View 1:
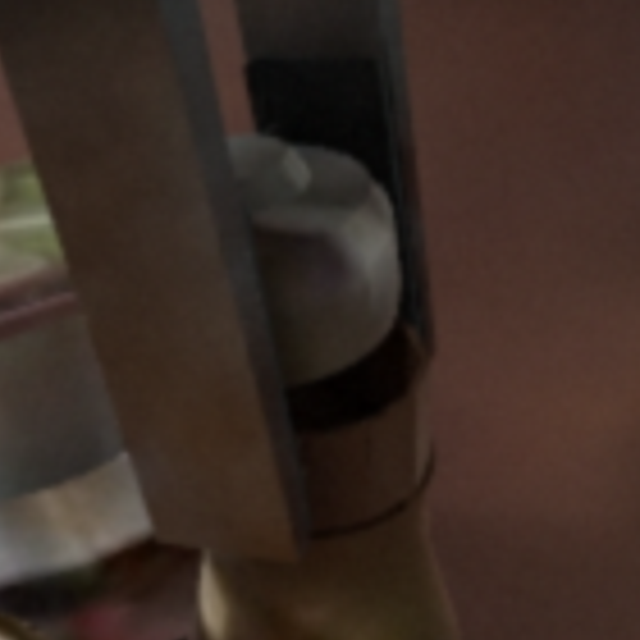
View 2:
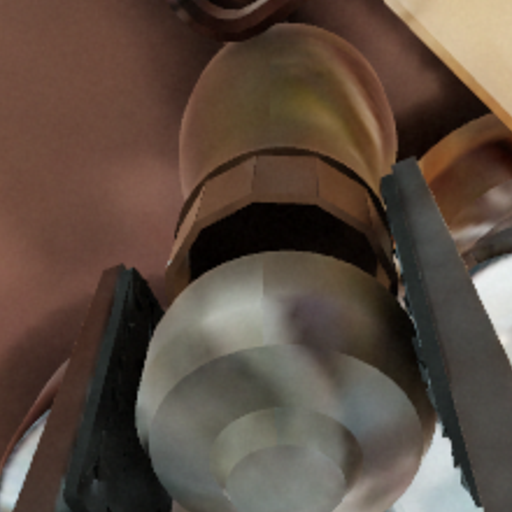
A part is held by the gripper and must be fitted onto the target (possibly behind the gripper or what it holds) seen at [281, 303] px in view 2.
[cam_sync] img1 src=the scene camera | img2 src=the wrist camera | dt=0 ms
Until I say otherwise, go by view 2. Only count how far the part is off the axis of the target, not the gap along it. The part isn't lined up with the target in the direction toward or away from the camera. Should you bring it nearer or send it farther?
Nearer
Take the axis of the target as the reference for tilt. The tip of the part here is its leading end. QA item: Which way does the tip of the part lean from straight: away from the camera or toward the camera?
The tip leans 6° toward the camera.
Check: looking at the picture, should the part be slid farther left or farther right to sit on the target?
Farther left
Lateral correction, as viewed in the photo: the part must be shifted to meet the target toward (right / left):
Left
